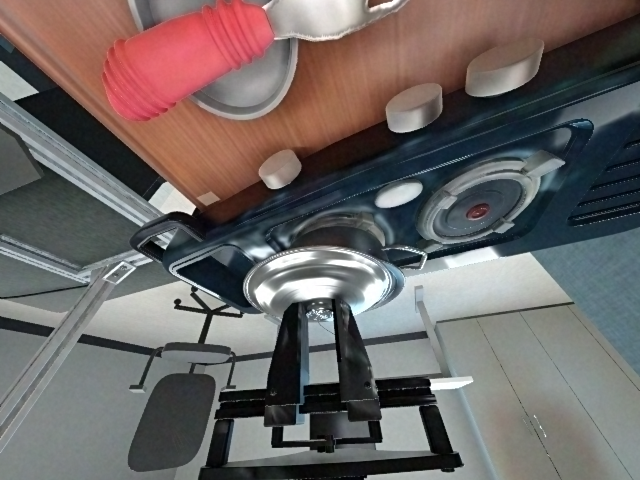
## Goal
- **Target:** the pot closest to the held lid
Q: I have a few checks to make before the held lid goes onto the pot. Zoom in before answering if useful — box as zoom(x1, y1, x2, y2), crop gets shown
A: zoom(150, 50, 490, 390)
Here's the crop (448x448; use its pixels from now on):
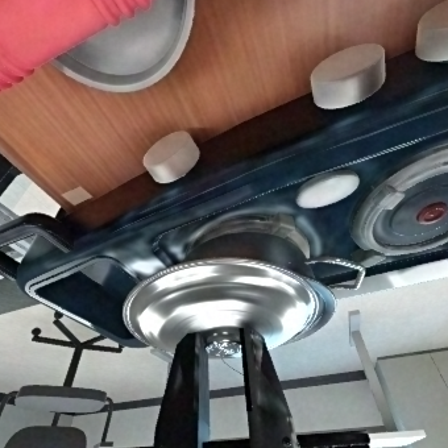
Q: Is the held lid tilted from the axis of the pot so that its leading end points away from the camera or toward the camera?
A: away
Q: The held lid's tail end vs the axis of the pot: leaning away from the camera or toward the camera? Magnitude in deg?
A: 3° toward
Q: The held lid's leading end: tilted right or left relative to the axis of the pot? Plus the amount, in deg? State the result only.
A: 1° left
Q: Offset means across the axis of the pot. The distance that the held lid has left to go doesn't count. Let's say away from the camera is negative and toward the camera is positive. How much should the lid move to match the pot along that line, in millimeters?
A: -19.9 mm
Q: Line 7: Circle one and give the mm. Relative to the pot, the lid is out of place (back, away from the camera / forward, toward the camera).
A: Forward, toward the camera, 19.9 mm
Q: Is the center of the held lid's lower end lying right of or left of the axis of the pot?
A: left
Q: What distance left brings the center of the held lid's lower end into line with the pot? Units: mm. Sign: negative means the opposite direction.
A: -13.5
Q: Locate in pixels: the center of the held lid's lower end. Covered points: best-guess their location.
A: (221, 316)
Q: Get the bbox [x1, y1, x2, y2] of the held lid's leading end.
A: [124, 254, 316, 353]
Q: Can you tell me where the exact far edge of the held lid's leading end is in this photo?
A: (227, 352)
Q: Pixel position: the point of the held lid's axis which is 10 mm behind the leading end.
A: (222, 335)
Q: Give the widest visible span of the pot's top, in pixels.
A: 178
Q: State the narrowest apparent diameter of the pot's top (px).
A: 79
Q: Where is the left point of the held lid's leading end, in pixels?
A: (129, 323)
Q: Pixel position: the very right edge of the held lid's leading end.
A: (314, 309)
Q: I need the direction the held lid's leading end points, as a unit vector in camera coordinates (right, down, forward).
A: [-0.05, -0.73, 0.68]
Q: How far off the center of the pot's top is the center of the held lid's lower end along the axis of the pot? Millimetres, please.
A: 6.2 mm
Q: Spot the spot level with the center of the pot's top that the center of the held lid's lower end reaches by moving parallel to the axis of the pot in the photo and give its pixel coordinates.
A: (221, 305)
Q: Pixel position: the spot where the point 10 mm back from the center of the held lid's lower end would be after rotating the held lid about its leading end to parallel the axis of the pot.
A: (222, 335)
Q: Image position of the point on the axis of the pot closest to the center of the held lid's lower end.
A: (248, 331)
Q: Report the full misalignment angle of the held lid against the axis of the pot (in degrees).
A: 3
